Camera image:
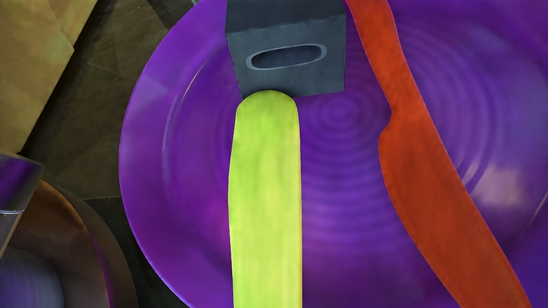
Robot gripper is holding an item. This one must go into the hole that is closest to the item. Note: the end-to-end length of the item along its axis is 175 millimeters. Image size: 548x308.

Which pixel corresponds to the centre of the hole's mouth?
(286, 57)

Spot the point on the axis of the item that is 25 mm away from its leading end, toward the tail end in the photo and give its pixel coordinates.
(266, 154)

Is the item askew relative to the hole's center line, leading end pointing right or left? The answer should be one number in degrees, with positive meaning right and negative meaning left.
1

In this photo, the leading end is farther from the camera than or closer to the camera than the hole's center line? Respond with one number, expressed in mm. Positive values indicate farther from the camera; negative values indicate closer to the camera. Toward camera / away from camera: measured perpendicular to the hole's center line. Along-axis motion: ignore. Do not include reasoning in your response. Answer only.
11.8

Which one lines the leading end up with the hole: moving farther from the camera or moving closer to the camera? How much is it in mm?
11.8 mm closer

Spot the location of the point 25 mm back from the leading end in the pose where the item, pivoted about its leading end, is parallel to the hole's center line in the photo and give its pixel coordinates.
(267, 150)

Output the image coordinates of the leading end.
(264, 92)

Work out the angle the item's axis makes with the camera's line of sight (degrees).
43

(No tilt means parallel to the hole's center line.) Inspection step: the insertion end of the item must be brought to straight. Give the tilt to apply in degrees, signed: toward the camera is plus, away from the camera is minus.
-4°

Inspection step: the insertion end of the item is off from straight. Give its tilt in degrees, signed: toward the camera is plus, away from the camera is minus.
4°

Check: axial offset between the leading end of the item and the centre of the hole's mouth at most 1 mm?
yes

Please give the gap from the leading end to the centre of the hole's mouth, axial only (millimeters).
0.7
